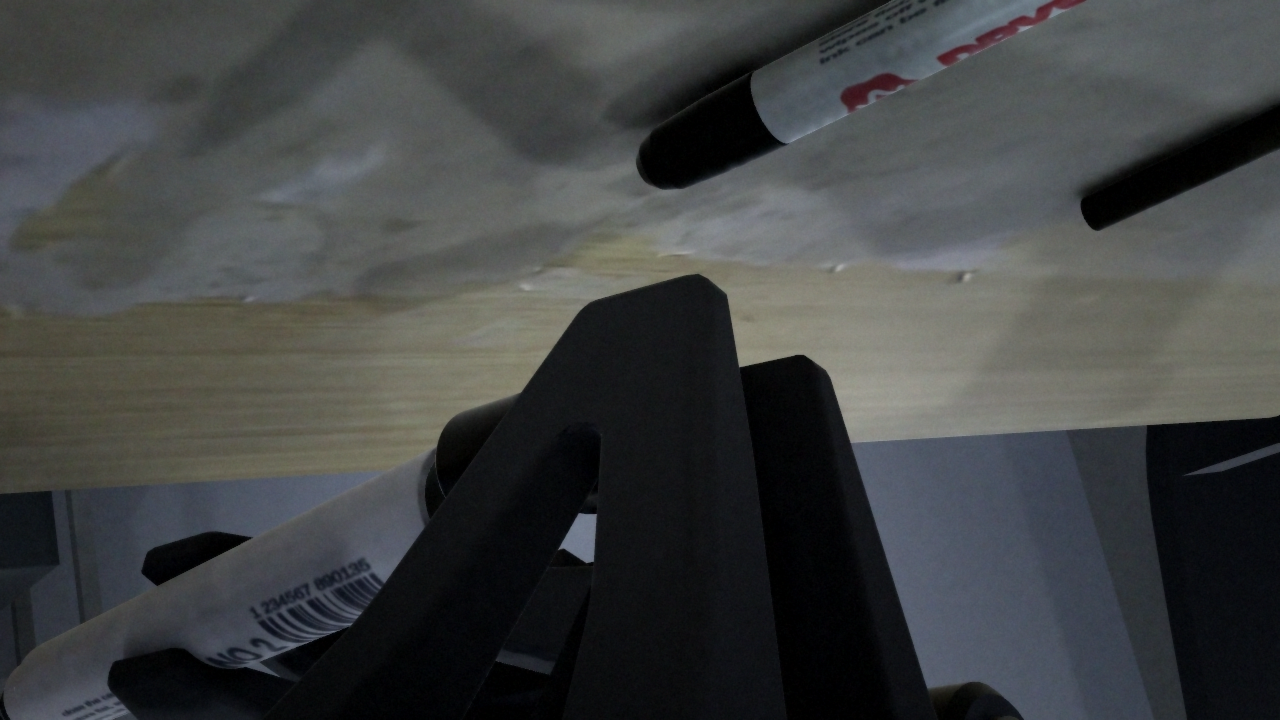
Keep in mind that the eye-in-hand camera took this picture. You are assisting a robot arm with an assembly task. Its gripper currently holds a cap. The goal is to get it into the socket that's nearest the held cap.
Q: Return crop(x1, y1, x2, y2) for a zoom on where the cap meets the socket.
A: crop(280, 300, 610, 630)
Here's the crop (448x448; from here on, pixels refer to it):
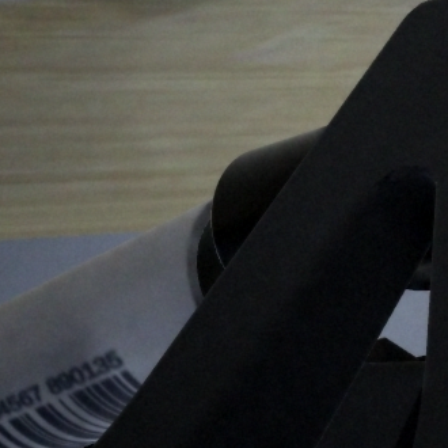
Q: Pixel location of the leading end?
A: (269, 229)
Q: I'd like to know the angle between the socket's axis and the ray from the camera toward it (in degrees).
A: 41°
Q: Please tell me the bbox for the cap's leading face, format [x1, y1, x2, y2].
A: [206, 150, 329, 310]
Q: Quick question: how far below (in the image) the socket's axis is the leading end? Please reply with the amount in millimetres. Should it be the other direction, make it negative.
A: -3.0
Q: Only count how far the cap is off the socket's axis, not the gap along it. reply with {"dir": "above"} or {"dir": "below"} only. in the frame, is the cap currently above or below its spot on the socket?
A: {"dir": "above"}
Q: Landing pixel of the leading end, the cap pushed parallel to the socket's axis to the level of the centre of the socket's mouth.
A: (216, 254)
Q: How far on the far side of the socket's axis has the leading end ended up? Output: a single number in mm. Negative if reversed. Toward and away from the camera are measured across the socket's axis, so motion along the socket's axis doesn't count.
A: -3.3
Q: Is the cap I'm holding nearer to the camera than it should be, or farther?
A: It's nearer than it should be.
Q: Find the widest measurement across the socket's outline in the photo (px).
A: 160 px
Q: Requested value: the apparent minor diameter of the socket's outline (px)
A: 120 px
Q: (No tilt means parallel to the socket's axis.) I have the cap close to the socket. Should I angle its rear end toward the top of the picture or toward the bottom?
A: Top
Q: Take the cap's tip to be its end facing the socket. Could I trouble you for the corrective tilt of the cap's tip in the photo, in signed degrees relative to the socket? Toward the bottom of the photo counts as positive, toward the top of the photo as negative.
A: +6°
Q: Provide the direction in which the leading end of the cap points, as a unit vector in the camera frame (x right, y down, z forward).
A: [-0.73, 0.23, 0.64]
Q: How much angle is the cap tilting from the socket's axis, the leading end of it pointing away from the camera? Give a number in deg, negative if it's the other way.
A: -1
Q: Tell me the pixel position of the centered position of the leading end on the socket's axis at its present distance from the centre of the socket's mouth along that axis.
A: (317, 252)
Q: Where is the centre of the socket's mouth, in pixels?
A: (263, 276)
